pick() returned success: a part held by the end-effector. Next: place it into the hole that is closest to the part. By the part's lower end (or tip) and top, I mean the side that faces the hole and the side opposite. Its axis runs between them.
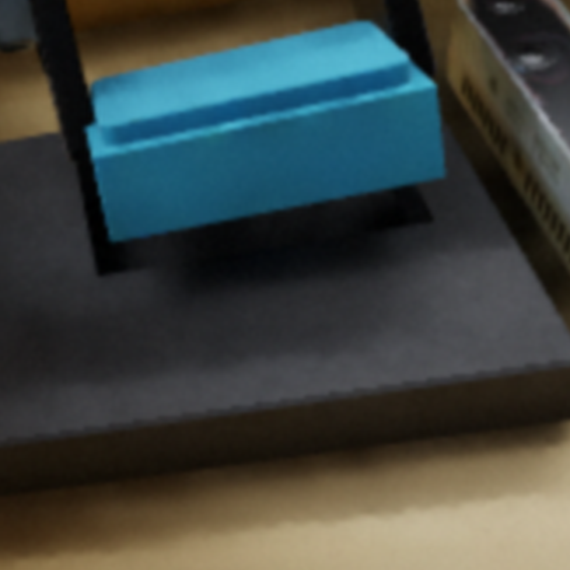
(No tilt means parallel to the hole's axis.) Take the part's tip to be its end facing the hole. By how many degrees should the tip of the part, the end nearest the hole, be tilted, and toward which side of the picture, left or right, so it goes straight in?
6° to the left

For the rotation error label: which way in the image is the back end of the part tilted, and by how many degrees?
Left, 6°

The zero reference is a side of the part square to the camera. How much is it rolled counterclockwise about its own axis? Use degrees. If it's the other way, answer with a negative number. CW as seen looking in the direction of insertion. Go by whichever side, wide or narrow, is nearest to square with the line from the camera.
8

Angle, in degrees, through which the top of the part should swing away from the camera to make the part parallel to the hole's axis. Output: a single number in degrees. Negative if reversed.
-18

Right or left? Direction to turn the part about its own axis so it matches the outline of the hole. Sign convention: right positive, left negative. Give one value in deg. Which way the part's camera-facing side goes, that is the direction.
0

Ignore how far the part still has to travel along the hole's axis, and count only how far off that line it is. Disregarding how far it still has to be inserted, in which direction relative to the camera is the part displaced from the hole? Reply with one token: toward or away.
toward

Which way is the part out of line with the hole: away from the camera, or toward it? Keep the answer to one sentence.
It is out of line toward the camera.

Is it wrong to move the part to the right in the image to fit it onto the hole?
Yes
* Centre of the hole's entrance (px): (241, 188)
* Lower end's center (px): (256, 176)
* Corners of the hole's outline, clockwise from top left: (75, 160), (374, 106), (435, 221), (97, 276)
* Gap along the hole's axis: 12 mm
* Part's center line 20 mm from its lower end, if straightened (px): (252, 104)
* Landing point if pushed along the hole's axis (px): (257, 215)
